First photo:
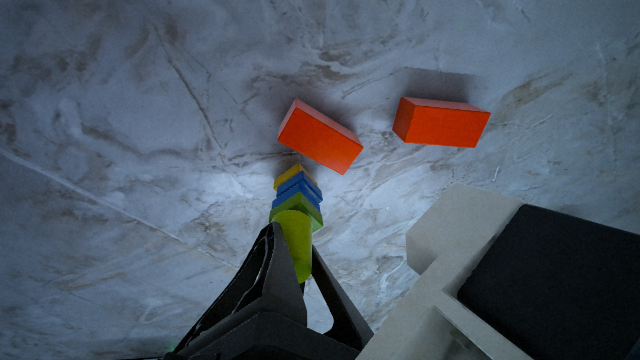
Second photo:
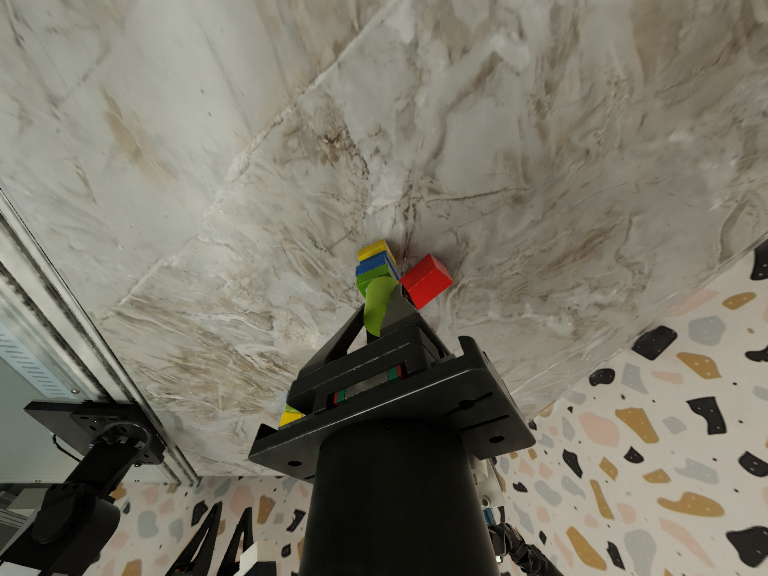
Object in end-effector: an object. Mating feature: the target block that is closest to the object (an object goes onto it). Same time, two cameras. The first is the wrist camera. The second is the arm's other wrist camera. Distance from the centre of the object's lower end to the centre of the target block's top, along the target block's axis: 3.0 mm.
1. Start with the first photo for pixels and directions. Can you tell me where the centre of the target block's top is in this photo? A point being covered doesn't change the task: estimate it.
(296, 225)
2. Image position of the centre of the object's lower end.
(291, 224)
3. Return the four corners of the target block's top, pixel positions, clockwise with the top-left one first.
(267, 223), (299, 202), (324, 226), (293, 245)
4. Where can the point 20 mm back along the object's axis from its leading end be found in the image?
(289, 247)
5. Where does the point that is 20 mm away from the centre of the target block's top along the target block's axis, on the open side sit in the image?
(296, 246)
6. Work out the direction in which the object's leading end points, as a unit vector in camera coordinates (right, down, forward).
[-0.01, -0.59, 0.81]
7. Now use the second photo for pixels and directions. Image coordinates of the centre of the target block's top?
(379, 291)
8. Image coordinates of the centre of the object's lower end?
(384, 291)
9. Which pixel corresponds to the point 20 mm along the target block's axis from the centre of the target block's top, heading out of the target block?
(380, 308)
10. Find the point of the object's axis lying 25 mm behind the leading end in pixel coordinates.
(384, 310)
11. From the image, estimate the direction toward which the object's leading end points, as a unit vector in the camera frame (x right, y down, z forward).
[0.01, -0.53, 0.85]
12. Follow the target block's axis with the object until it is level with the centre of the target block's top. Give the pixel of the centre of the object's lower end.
(384, 289)
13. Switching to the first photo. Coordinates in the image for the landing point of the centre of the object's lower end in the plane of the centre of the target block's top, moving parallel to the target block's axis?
(291, 221)
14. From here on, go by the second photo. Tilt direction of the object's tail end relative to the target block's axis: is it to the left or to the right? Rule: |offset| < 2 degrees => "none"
left
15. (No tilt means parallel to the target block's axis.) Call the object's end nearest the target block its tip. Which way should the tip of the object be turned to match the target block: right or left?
Left
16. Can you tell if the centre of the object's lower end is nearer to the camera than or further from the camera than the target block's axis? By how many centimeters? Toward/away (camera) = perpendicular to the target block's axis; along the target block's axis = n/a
nearer, 0.21 cm
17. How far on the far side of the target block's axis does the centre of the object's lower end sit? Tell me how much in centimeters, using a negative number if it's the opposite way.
-0.21
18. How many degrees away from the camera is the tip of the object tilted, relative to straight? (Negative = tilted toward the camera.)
5°
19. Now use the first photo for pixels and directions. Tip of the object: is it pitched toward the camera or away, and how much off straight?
Toward, 5°
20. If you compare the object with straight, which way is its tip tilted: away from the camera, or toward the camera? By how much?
Toward the camera, 5 degrees
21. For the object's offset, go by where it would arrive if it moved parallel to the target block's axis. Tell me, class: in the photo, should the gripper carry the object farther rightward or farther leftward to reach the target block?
It should carry it farther rightward.
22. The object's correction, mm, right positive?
3.2 mm
